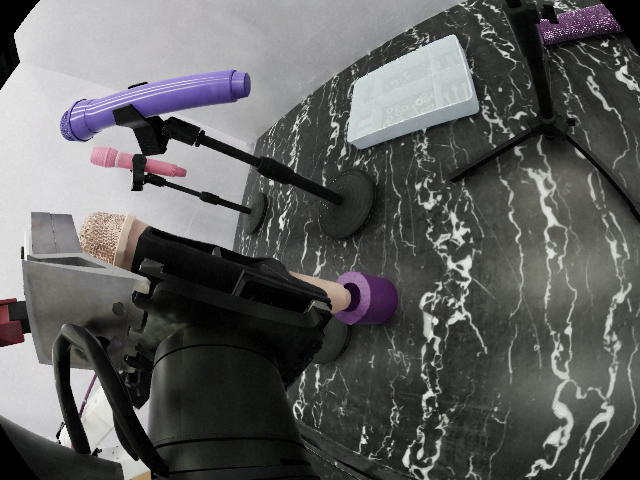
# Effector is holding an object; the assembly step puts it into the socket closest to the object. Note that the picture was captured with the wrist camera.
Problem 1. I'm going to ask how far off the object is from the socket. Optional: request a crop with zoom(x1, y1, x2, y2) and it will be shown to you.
zoom(300, 240, 400, 340)
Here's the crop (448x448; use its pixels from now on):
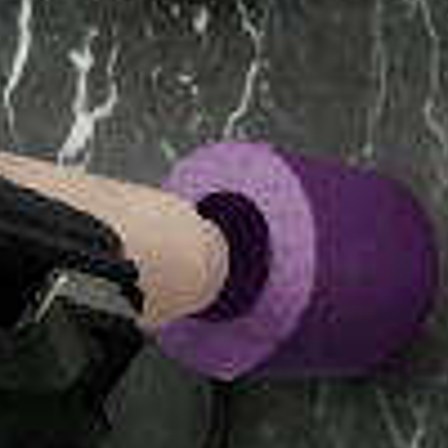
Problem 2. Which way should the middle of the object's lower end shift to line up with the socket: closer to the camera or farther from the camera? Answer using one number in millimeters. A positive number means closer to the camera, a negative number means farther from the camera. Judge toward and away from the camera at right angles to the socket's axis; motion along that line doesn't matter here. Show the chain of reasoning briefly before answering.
Leading end at (195, 265), socket at (219, 256)
Gap along the axis ≈ 7.5 mm
Pushed straight in, it lands at (217, 267)
Its miss has a component of 1.0 px farther from the camera
Scale that way ≈ 3.13 px/mm
Offset = 1.0 / 3.13 = 0.3 mm
Answer: 0.3
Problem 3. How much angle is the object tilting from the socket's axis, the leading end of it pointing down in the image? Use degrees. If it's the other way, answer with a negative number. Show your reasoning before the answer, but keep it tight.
Leading end at (195, 265)
10 mm back along its center line: (165, 260)
If it were straight, that would be at (164, 261)
The difference has a component of 0.8 px up in the image
At about 4.44 px/mm, that's 0.8 / 4.44 = 0.2 mm
Its tail end leans asin(0.2 / 10) = 1° that way, so its leading end points down in the image
Answer: 1
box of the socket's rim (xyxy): [171, 190, 272, 324]
